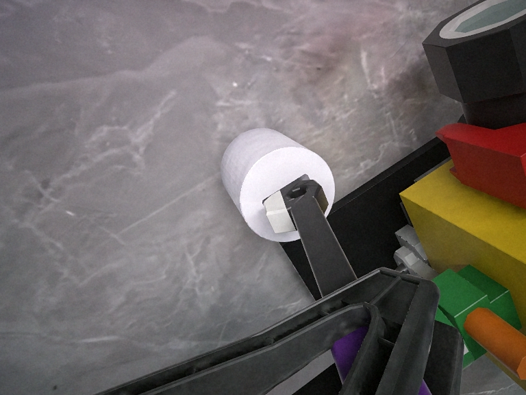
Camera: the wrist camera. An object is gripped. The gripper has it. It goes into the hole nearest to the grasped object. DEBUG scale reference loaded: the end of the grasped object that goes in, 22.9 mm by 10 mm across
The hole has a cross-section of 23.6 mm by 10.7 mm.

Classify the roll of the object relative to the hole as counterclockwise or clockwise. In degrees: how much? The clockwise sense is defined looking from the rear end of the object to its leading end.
5 deg clockwise

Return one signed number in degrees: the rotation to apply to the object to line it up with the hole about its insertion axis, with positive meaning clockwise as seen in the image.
-5

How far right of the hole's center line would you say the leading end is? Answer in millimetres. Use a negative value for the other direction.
-4.3

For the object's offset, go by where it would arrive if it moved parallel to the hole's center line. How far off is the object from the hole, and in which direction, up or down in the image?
6.4 mm up

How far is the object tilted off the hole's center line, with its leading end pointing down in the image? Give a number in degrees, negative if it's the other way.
-5

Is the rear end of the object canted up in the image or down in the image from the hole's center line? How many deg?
5 deg down

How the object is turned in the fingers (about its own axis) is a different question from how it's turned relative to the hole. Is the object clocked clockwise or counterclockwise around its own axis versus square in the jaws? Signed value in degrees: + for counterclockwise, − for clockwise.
-6
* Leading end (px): (292, 195)
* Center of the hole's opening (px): (289, 196)
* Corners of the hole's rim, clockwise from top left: (260, 201), (306, 172), (316, 192), (272, 220)
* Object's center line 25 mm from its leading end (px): (304, 224)
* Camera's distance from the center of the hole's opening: 18.9 cm
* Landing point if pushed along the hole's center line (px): (280, 183)
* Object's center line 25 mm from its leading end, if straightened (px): (316, 217)
